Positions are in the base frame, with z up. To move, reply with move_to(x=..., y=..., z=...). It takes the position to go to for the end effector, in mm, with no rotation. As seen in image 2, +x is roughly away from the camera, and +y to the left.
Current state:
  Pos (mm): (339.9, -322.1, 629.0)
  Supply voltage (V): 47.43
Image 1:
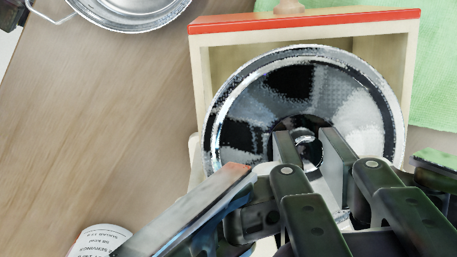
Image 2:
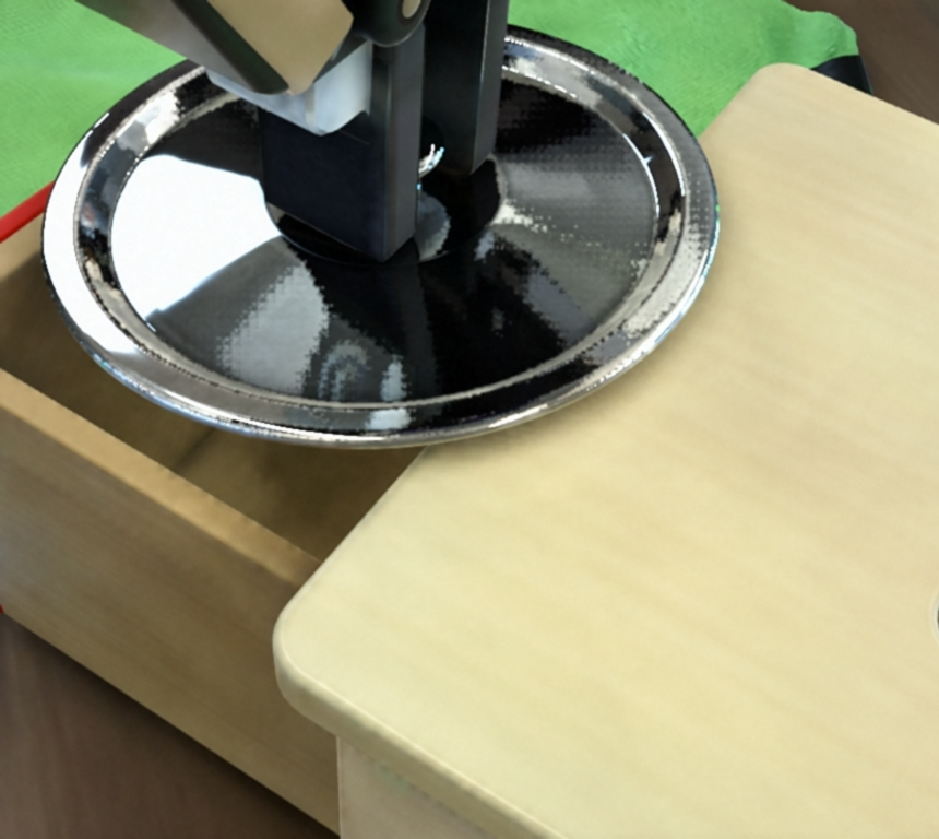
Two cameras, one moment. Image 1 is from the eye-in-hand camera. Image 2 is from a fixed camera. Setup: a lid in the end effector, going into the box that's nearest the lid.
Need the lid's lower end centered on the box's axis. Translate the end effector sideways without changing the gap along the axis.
move_to(x=340.6, y=-330.9, z=629.0)
